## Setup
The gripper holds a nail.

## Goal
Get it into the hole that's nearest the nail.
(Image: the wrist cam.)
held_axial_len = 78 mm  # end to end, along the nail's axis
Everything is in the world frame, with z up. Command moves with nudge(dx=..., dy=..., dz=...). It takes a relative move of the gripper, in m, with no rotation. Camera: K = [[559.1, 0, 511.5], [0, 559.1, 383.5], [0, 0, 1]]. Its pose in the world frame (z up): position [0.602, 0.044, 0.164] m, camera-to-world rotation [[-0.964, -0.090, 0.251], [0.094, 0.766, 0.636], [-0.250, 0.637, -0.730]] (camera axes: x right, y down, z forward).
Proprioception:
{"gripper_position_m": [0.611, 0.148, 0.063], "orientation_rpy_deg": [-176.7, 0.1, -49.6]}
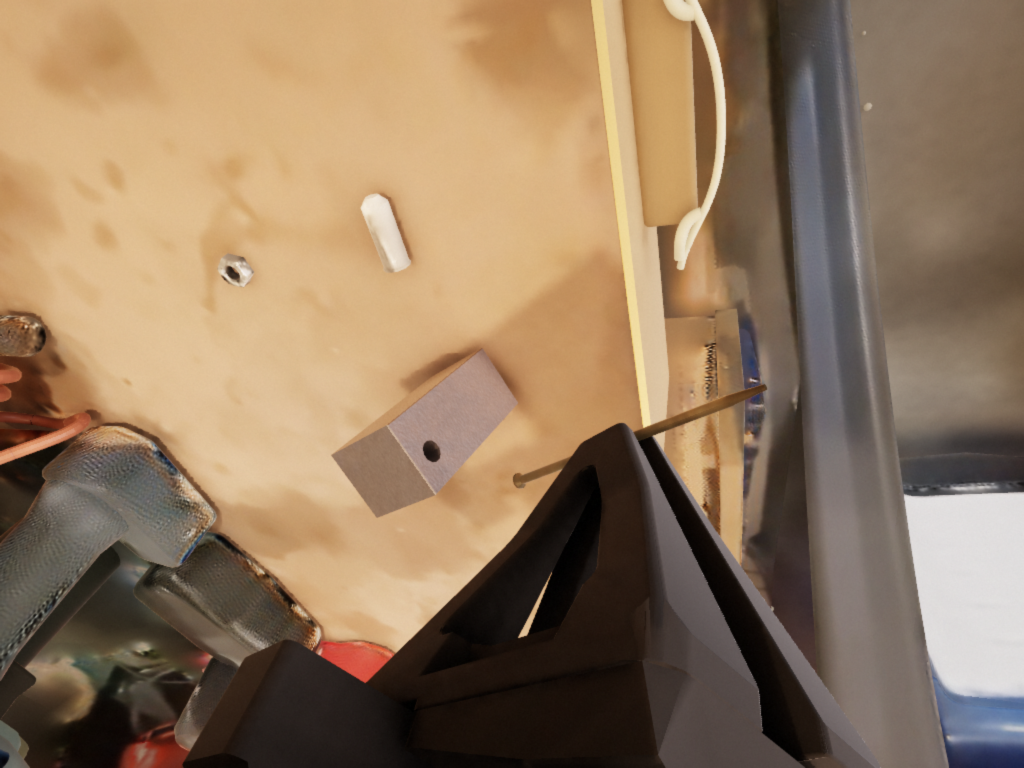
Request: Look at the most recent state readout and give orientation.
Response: [-176.7, 0.1, -49.6]
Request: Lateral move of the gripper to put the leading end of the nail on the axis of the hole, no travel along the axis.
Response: nudge(dx=0.011, dy=-0.015, dz=-0.005)
